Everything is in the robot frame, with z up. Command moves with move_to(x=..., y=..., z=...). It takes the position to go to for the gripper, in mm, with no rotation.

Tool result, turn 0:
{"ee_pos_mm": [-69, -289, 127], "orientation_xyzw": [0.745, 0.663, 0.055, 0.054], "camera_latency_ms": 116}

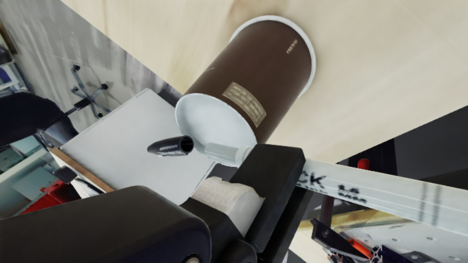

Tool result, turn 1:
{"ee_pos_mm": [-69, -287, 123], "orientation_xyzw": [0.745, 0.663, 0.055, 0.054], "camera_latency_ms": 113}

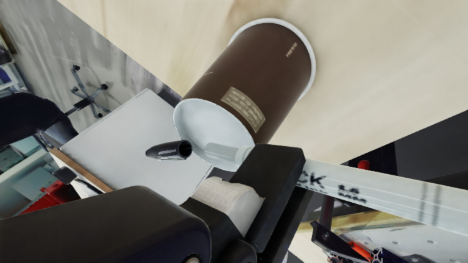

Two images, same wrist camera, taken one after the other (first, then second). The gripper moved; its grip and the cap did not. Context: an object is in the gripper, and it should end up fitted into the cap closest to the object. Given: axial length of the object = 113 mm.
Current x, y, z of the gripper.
[-69, -287, 123]
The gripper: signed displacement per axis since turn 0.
[0, 2, -4]
